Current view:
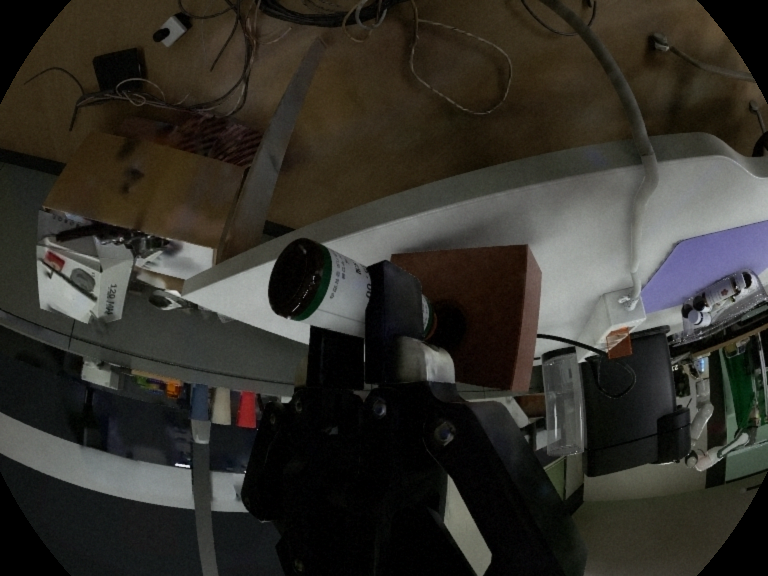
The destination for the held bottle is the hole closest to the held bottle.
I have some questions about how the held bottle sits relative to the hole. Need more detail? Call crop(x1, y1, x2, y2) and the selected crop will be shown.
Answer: crop(220, 170, 530, 480)
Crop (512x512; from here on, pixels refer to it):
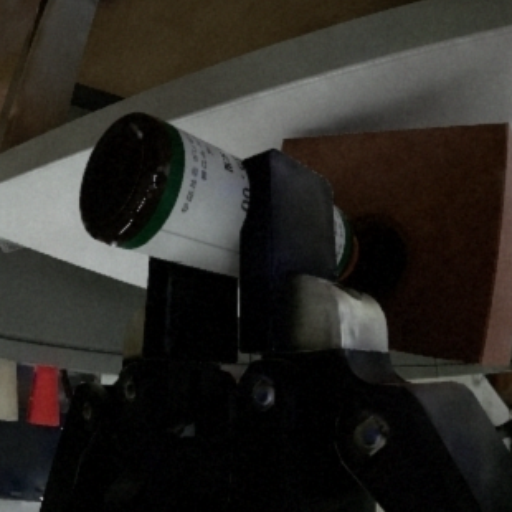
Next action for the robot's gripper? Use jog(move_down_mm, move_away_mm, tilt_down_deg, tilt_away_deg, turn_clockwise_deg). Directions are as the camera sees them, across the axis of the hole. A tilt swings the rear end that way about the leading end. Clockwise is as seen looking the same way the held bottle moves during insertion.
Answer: jog(-2.2, 4.8, -2, 1, 0)
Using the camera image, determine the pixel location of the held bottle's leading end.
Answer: [333, 253]
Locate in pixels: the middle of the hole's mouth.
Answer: [367, 260]
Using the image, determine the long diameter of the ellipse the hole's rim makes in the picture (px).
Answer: 82
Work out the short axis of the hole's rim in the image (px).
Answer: 70
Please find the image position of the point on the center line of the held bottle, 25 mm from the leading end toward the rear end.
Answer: [276, 233]
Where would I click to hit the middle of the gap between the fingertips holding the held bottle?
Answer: [239, 188]
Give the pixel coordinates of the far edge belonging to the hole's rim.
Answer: [336, 247]
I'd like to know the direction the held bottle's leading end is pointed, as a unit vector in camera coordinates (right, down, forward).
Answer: [0.63, 0.28, 0.72]
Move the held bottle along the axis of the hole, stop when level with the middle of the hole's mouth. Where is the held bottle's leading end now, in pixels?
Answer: [376, 271]
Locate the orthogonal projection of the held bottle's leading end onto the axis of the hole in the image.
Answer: [323, 240]
